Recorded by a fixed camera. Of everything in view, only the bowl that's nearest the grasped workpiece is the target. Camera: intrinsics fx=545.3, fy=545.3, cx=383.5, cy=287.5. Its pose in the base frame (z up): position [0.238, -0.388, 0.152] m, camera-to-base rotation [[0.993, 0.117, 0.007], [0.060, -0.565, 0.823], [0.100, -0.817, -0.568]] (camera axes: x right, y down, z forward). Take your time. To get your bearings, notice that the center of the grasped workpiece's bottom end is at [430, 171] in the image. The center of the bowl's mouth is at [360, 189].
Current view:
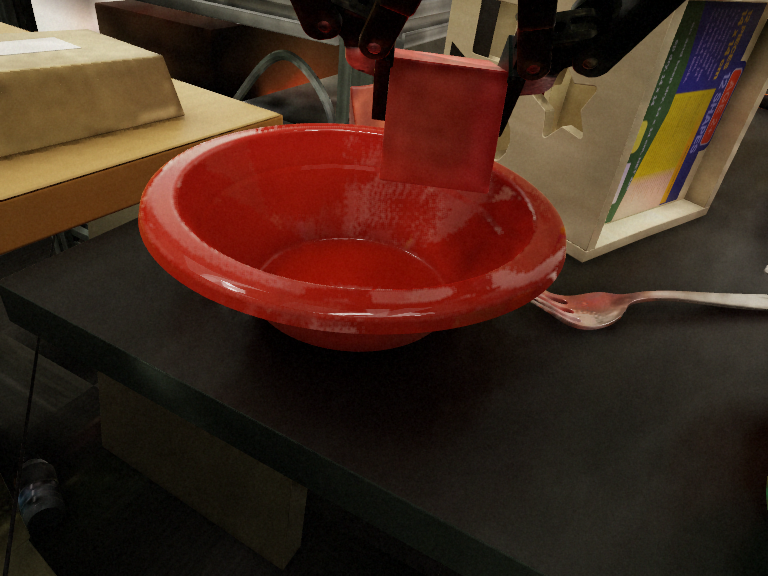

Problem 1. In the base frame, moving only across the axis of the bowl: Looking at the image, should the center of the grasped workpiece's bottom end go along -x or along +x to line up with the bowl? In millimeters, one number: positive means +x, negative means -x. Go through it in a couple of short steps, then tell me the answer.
Move right ≈ -29.4 mm, along [1.00, -0.01, 0.00]
Move to the far side ≈ -17.2 mm, along [0.01, 1.00, 0.00]
x: -29.4 × 1.0 + -17.2 × 0.01 = -29.6 mm
Answer: -29.6

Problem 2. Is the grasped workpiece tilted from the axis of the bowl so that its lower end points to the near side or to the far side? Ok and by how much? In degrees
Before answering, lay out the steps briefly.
If it were straight, the grasped workpiece would be seen about 68° from end-on
It's seen about 75° from end-on
Its tail end leans 75 - 68 = 7° to the far side, so its lower end points to the near side
Answer: 7° to the near side

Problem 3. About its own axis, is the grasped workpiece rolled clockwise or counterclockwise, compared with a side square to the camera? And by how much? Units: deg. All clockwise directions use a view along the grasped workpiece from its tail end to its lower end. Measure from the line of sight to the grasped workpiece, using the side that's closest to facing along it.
5° counterclockwise

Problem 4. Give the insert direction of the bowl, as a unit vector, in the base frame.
[0.00, 0.00, -1.00]

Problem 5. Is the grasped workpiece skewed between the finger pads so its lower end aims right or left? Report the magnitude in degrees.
0°

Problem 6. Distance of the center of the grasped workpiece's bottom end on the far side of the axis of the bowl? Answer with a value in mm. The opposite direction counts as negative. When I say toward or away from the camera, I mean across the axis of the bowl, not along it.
17.2

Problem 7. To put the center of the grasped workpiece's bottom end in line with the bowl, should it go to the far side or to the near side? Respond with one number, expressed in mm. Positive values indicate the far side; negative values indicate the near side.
-17.2

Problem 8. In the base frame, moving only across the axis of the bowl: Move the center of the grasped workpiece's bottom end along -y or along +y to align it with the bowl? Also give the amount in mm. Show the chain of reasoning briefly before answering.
Move right ≈ -29.4 mm, along [1.00, -0.01, 0.00]
Move to the far side ≈ -17.2 mm, along [0.01, 1.00, 0.00]
y: -29.4 × -0.01 + -17.2 × 1.0 = -16.9 mm
Answer: 16.9 mm -y

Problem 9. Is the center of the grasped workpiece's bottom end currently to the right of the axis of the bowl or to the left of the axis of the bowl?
right

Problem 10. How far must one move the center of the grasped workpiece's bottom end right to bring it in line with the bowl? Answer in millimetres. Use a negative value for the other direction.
-29.4
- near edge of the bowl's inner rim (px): [336, 287]
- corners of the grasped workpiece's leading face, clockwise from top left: [381, 152], [473, 163], [488, 194], [378, 181]
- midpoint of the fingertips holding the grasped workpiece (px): [436, 113]
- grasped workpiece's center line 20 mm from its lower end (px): [437, 126]
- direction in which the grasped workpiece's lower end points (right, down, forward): [-0.11, 0.88, 0.46]
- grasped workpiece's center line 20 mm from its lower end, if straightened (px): [437, 128]
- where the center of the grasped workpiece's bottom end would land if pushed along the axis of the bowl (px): [428, 181]
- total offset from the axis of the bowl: 34.0 mm
